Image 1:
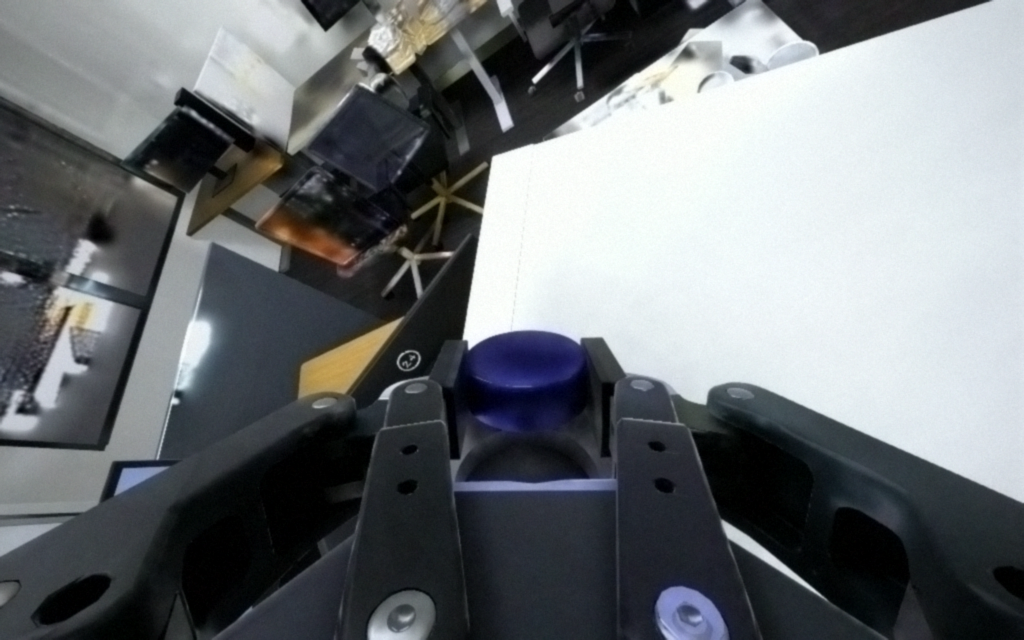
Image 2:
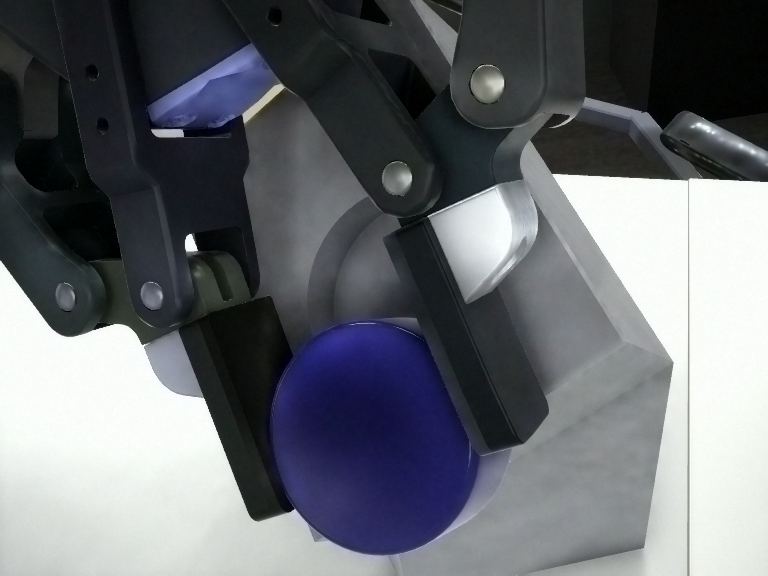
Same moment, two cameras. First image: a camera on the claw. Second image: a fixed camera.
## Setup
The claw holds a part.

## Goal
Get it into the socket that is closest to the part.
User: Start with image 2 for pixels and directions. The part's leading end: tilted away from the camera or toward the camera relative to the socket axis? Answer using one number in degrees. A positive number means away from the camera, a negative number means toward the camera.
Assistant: +5.9
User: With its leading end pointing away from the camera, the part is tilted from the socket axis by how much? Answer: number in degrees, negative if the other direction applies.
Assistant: +5.9
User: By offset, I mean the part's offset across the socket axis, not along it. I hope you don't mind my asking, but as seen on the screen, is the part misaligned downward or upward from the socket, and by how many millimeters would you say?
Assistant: Downward, 25.4 mm
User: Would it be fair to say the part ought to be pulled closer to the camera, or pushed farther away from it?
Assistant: pushed
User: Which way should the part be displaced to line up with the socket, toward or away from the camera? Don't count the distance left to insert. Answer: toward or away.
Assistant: away
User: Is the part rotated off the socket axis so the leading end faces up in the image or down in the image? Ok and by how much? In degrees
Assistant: up, 10.5°
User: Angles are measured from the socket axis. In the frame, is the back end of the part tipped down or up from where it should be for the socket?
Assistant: down
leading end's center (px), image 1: (526, 395)
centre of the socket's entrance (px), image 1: (527, 483)
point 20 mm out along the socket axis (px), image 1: (526, 439)
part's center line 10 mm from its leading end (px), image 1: (525, 369)
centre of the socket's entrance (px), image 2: (394, 286)
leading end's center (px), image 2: (407, 426)
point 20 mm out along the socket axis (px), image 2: (337, 266)
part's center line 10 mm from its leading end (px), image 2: (382, 435)
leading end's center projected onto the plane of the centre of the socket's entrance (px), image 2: (423, 427)
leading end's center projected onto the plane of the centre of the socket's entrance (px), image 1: (526, 407)
